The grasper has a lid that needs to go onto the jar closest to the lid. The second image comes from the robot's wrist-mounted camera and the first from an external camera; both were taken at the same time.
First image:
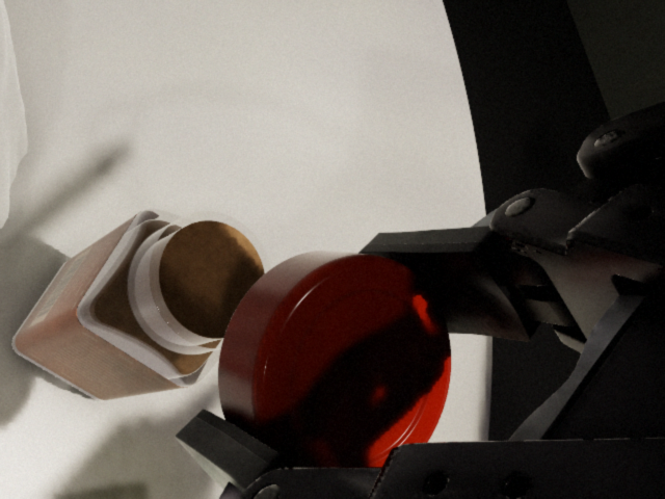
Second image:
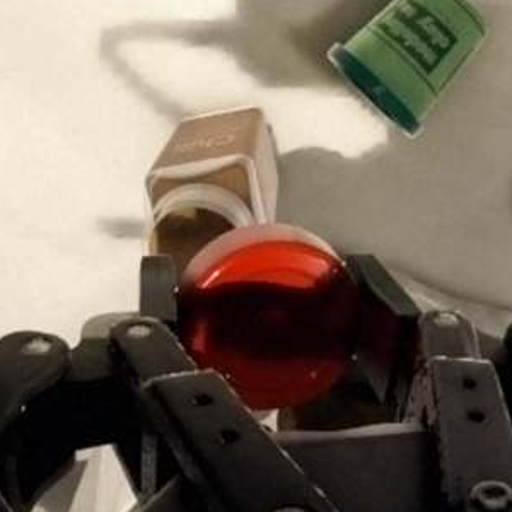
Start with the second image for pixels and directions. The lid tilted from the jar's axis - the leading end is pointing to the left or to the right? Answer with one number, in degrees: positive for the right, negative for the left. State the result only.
-11.6
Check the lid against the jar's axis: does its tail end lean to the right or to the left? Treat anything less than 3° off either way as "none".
right
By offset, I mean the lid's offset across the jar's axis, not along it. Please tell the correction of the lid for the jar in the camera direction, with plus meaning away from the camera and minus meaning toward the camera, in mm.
+19 mm
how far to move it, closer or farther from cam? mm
farther, 19 mm
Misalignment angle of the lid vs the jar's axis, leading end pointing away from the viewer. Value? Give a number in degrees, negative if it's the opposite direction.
10.7
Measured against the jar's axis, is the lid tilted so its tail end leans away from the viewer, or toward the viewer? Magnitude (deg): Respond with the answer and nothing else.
toward, 10.7°
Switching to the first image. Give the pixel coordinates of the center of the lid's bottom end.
[319, 362]
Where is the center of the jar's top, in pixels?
[215, 278]
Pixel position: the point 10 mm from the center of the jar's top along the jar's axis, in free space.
[233, 271]
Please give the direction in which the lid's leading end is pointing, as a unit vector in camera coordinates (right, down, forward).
[-0.55, -0.04, 0.83]
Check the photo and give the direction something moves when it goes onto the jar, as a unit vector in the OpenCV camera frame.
[-0.61, 0.22, 0.76]
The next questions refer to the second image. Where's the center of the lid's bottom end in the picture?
[262, 307]
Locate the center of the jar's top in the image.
[195, 251]
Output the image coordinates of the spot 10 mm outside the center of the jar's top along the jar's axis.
[191, 265]
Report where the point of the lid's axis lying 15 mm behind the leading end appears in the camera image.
[274, 332]
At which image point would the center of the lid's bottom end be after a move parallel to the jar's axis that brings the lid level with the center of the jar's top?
[273, 217]
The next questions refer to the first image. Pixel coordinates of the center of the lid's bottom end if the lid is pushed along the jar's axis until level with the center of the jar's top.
[191, 383]
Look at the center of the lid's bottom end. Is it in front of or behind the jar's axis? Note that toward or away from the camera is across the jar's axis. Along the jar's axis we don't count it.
in front
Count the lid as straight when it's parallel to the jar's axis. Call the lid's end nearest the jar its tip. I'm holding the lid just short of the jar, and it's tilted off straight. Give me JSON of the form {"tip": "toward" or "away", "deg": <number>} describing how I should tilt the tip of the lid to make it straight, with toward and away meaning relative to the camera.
{"tip": "toward", "deg": 7.7}
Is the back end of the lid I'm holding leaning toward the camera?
Yes.
